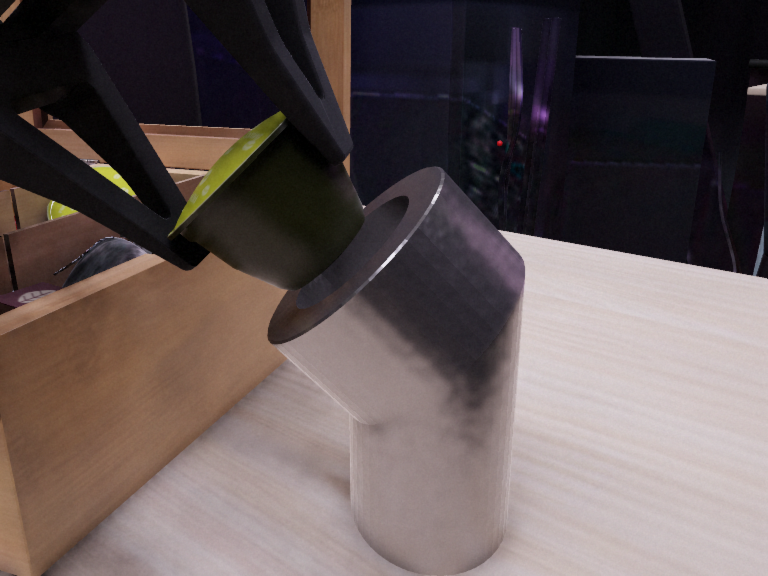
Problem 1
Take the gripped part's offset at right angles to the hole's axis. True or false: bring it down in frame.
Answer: False
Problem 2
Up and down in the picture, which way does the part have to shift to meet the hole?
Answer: Up
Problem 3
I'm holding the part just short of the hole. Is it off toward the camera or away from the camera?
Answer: It's off toward the camera.
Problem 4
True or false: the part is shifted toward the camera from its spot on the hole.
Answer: True
